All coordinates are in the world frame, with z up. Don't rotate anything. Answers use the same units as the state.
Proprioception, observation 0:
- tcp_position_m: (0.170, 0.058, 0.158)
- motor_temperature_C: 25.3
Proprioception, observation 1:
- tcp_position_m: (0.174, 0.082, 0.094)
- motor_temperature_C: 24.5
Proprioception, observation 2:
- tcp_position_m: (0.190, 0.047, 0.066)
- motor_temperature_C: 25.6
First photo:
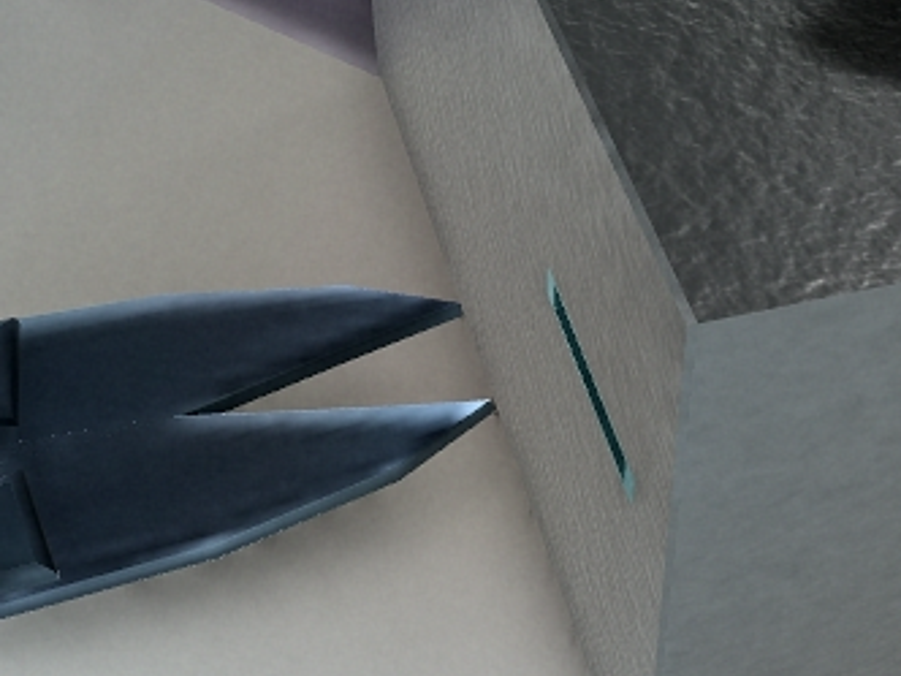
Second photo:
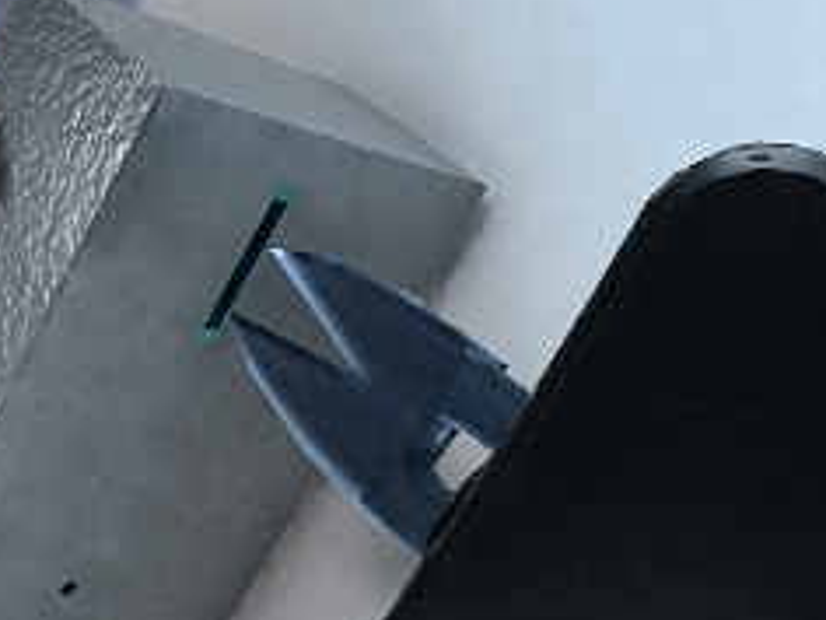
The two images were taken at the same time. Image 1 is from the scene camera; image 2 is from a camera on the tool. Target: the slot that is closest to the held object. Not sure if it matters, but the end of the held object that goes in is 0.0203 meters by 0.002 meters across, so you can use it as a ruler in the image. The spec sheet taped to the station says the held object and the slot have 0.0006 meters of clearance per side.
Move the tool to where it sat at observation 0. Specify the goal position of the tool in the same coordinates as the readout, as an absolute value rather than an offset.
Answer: (0.170, 0.058, 0.158)
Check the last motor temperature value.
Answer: 25.6 C
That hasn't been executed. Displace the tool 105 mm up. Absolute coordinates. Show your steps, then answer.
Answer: Now at (0.190, 0.047, 0.066)
Move by (0.000, 0.000, 0.105)
x: 0.190 + 0.000 = 0.190
y: 0.047 + 0.000 = 0.047
z: 0.066 + 0.105 = 0.171
So: (0.190, 0.047, 0.171)
